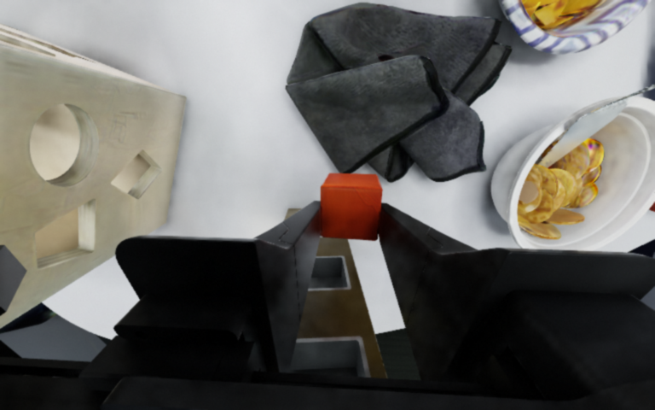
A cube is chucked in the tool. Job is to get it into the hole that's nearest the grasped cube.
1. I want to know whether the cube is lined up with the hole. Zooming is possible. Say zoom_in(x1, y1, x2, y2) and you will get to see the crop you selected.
zoom_in(280, 160, 460, 340)
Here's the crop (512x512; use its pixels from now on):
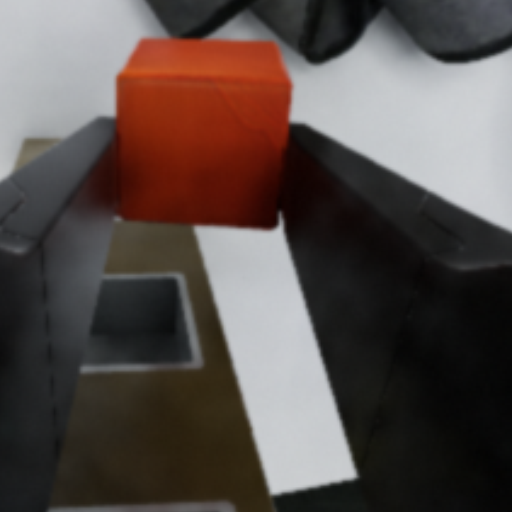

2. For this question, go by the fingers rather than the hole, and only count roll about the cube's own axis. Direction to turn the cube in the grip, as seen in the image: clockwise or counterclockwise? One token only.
counterclockwise

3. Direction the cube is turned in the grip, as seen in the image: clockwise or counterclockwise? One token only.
clockwise

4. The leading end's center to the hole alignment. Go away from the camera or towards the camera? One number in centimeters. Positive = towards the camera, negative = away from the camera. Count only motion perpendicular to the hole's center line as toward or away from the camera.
-0.1

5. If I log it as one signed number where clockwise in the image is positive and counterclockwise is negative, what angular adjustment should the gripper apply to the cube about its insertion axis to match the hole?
-11°

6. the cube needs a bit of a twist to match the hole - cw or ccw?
ccw

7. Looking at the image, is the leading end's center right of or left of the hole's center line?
Right

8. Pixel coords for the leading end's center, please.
[199, 191]

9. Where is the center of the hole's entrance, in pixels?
[116, 317]

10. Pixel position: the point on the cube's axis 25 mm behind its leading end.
[203, 74]

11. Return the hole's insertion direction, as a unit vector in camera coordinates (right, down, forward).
[0.00, 0.94, 0.34]

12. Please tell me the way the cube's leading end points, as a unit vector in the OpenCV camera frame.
[0.00, 0.93, 0.37]

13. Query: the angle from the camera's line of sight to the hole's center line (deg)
52°

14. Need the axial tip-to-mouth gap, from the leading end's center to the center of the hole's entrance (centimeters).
3.2 cm

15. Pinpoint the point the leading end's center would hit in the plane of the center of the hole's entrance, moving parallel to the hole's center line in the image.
[193, 321]
